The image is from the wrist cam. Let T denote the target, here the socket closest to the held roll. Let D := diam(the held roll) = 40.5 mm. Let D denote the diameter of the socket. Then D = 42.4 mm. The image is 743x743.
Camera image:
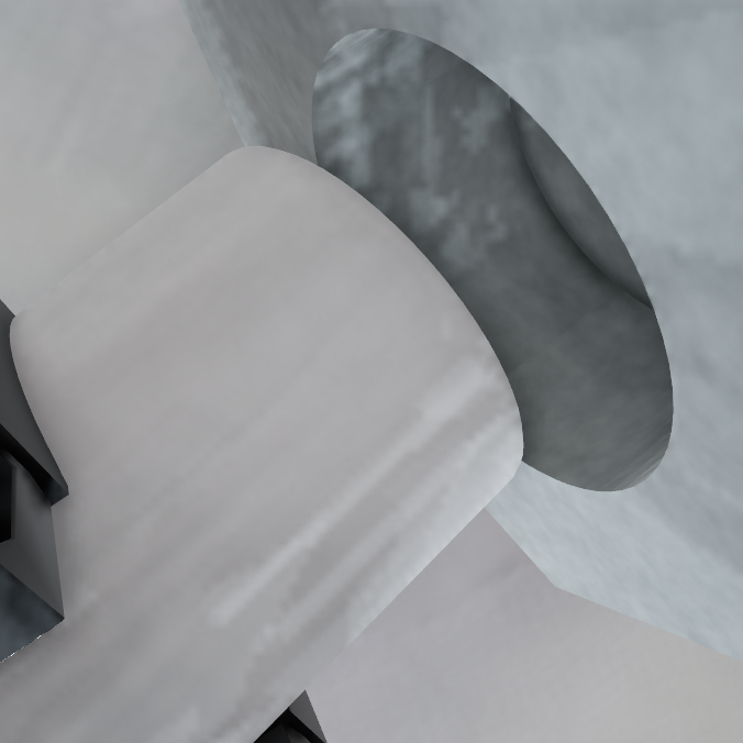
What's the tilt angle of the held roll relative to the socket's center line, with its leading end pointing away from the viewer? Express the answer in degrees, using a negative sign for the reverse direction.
+2
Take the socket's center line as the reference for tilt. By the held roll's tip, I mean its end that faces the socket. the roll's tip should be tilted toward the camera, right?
yes
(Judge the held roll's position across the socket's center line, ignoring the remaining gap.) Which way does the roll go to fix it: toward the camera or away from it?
Toward the camera, 13.0 mm.
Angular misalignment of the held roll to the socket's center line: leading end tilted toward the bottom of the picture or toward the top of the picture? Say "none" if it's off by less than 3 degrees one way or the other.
up
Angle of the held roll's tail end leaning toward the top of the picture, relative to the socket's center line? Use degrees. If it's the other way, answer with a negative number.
-6
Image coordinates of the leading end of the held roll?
(369, 322)
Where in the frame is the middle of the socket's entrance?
(465, 286)
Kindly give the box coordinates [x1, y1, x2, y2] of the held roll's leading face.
[230, 138, 531, 475]
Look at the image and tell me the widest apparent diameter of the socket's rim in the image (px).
533
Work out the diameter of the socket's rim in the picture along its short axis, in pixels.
241
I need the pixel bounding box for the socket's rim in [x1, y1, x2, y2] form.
[312, 30, 672, 490]
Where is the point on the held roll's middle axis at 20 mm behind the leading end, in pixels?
(215, 459)
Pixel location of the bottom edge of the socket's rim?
(604, 491)
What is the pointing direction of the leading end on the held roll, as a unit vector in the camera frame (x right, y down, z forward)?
[0.71, -0.66, 0.25]
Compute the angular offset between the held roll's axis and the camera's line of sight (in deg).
70
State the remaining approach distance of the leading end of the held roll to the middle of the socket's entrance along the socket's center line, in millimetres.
4.4 mm
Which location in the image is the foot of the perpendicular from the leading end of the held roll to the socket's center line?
(424, 314)
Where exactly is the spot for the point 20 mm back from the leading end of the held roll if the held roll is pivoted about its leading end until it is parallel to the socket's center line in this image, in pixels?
(200, 441)
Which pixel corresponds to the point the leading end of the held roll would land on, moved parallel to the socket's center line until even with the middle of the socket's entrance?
(404, 298)
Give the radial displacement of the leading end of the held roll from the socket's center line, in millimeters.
13.2
